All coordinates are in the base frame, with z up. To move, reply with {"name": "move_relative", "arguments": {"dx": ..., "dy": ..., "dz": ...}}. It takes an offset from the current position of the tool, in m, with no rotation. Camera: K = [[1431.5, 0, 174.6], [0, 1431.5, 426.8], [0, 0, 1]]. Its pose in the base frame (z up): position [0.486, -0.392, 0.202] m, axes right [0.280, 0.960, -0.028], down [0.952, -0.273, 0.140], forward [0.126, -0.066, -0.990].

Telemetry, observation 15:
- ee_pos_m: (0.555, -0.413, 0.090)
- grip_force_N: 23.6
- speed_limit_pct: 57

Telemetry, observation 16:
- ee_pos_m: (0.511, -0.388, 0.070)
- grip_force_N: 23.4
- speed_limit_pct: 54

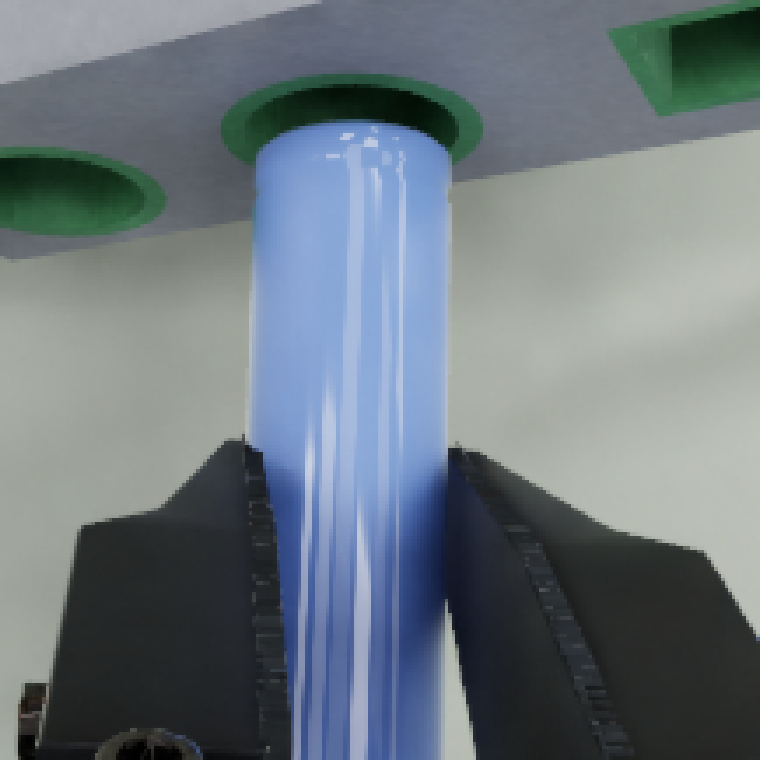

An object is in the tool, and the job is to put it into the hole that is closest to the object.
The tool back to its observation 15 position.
{"name": "move_relative", "arguments": {"dx": 0.044, "dy": -0.025, "dz": 0.020}}

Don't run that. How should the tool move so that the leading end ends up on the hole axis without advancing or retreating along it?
{"name": "move_relative", "arguments": {"dx": 0.001, "dy": 0.000, "dz": -0.002}}
